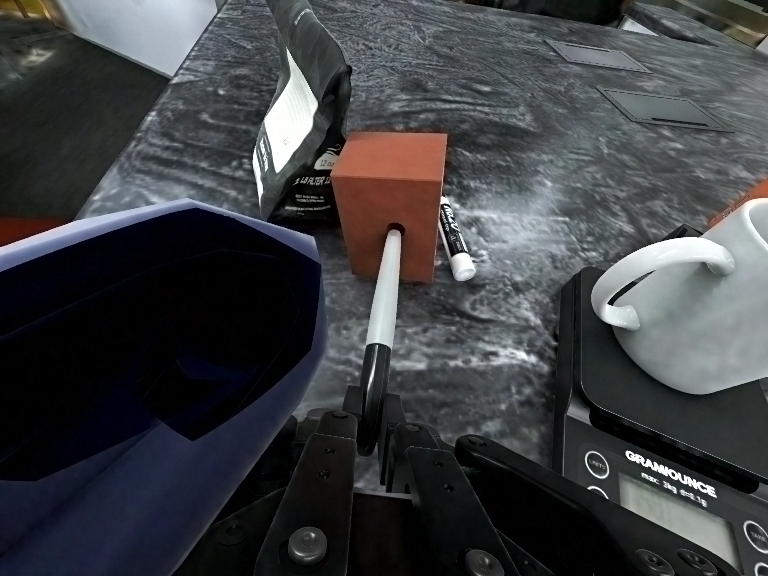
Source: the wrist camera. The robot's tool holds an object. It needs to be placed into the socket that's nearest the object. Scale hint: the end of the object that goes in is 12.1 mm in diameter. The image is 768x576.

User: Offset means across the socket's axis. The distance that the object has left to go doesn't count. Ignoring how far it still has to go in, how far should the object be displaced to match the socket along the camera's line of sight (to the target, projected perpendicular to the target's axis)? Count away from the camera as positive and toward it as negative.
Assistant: -1.8 mm

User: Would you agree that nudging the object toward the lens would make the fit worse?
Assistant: No

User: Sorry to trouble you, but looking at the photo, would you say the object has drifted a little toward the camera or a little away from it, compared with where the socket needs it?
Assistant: away

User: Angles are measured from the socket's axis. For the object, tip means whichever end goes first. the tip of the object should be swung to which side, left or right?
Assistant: right

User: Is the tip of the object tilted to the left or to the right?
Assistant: The tip is tilted to the left.

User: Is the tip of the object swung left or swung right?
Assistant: It's swung left.
